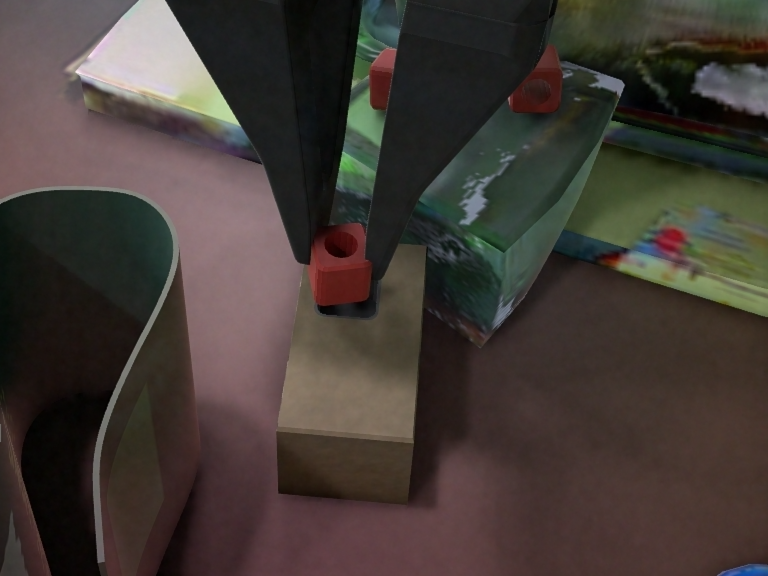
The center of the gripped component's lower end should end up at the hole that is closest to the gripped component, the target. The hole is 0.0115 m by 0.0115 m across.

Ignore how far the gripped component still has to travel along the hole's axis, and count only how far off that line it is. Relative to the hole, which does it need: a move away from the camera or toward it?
away
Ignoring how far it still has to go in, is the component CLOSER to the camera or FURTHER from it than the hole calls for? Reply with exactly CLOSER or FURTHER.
CLOSER
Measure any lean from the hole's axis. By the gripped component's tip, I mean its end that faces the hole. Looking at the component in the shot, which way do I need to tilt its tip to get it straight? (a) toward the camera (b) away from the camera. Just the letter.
a
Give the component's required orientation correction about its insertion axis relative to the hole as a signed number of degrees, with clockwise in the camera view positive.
17°
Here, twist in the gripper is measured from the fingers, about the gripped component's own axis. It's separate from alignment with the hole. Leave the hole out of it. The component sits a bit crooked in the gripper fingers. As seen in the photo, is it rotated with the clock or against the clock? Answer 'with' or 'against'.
against
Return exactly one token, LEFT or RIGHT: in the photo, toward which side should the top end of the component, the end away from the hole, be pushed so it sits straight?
LEFT
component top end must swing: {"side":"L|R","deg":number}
{"side":"L","deg":2}
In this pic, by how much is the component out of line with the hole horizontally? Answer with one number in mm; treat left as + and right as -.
+2.1 mm
